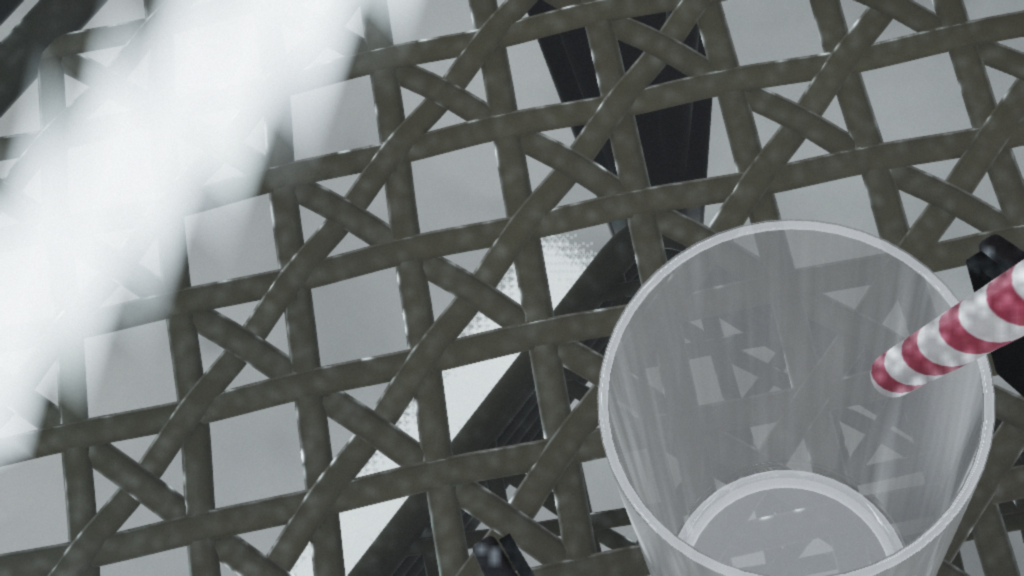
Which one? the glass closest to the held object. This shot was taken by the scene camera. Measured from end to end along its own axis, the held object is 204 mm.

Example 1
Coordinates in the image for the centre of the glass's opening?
x=792, y=394
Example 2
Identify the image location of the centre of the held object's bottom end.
x=893, y=374
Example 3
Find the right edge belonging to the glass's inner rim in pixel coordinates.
x=984, y=415
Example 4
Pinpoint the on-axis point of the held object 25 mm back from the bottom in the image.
x=927, y=354
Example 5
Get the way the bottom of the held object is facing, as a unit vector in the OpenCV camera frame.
[0.05, 0.15, 0.99]
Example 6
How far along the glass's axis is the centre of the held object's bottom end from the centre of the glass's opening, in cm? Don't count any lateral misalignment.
0.30 cm
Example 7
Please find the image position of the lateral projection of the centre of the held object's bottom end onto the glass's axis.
x=792, y=387
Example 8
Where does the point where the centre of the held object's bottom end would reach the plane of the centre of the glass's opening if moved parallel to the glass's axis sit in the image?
x=891, y=382
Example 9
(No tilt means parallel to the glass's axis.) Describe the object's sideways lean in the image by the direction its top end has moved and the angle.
Right, 8°
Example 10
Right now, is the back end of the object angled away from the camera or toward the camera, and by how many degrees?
Toward the camera, 14 degrees
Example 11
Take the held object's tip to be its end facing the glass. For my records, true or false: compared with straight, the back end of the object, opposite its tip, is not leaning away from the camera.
True
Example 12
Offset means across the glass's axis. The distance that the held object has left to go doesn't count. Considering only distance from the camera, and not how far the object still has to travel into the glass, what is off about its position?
It is too far from the camera
